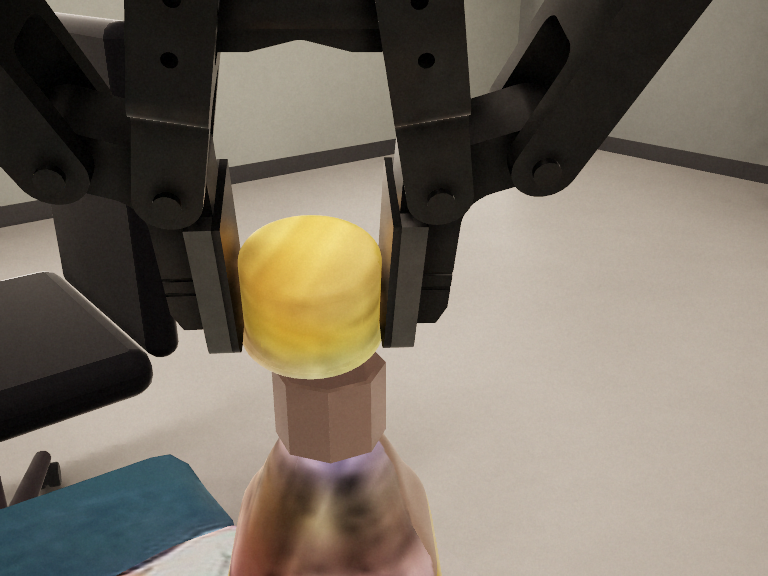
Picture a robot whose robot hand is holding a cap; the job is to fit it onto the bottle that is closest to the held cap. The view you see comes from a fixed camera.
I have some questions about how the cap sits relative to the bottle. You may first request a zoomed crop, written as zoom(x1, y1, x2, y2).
zoom(190, 190, 480, 480)
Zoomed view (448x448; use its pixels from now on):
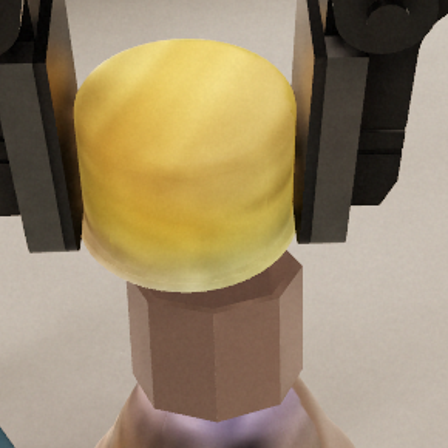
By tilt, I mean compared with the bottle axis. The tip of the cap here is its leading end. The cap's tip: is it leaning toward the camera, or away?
away
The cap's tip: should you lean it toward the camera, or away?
toward
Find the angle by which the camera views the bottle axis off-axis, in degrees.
61 degrees
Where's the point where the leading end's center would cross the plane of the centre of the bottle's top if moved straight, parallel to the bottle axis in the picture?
[191, 269]
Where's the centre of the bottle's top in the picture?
[214, 268]
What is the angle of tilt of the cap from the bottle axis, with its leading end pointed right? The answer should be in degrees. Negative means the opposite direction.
0
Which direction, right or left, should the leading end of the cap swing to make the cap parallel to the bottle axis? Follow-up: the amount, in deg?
0 degrees
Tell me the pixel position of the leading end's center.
[189, 214]
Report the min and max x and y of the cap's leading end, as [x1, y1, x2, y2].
[78, 146, 298, 293]
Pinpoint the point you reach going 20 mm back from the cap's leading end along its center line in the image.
[185, 107]
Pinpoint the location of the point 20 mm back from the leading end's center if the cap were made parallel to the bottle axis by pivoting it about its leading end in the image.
[184, 88]
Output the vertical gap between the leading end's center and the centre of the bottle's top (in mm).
9 mm
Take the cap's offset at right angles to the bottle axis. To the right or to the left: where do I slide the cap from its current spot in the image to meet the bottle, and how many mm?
To the right, 4 mm
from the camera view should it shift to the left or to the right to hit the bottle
to the right
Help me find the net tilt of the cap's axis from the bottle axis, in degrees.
16 degrees
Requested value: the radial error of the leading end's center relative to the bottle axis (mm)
4 mm
